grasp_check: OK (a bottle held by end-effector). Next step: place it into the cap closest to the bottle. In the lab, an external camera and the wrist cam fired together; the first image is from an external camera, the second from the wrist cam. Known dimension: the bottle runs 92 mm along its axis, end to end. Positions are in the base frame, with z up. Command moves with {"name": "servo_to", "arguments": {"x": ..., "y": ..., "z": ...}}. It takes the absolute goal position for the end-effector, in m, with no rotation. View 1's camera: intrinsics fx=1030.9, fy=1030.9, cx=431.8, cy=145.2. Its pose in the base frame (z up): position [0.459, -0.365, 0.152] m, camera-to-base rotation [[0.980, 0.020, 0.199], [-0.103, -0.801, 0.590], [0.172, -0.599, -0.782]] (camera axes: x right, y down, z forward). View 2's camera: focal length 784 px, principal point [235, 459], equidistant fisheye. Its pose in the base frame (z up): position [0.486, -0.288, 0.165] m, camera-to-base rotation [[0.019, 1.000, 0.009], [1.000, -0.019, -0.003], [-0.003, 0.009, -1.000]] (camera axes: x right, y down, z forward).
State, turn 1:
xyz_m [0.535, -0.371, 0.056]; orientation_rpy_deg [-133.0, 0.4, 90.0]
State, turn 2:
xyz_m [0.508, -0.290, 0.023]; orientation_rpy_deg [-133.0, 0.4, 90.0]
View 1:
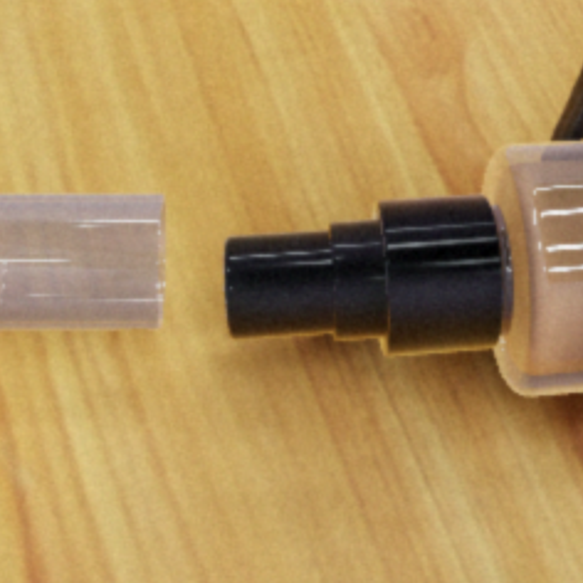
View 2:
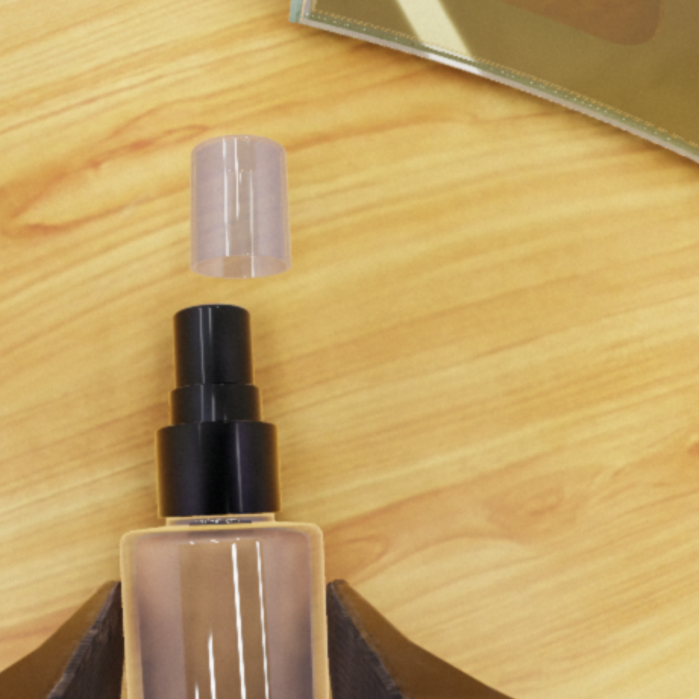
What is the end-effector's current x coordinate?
0.508 m
